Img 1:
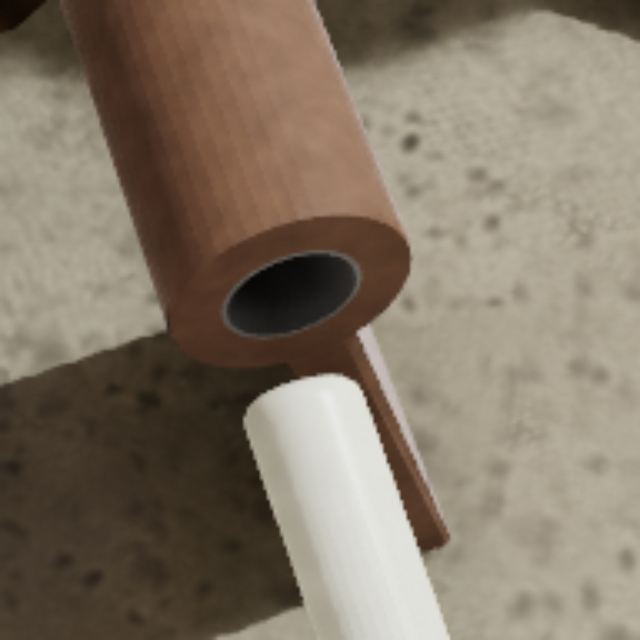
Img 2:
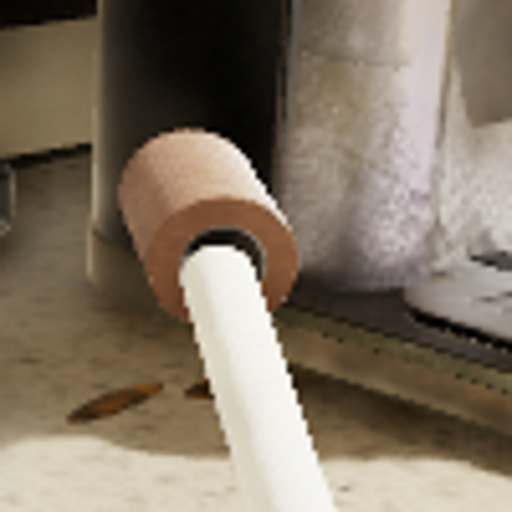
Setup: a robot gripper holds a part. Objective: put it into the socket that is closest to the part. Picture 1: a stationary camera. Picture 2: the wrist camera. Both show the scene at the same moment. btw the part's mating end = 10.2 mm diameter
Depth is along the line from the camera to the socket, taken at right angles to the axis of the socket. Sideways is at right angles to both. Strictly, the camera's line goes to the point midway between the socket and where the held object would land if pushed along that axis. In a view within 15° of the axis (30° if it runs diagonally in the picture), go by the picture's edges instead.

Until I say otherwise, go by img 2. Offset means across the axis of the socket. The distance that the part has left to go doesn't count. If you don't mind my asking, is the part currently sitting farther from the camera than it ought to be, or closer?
closer
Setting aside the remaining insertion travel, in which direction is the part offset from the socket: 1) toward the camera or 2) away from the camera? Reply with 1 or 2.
1
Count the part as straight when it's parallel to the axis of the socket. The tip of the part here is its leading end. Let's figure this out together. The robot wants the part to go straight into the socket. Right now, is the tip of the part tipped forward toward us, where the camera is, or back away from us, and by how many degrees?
Forward toward us, 16 degrees.
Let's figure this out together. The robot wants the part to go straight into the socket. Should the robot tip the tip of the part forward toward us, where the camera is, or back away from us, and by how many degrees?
Back away from us, 16 degrees.
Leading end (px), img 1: [296, 388]
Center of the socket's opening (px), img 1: [291, 295]
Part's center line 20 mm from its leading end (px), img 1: [373, 622]
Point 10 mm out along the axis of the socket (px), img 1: [327, 394]
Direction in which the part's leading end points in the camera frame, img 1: [-0.31, -0.95, 0.10]
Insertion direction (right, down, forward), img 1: [-0.29, -0.88, 0.38]
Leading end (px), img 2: [215, 269]
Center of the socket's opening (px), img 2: [223, 264]
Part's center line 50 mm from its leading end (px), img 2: [274, 491]
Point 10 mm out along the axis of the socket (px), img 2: [234, 284]
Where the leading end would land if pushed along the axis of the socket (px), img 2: [205, 249]
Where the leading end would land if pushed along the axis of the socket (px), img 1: [260, 288]
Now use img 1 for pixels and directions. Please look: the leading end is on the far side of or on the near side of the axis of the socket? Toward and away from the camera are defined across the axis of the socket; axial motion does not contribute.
Near side
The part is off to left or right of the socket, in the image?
Left
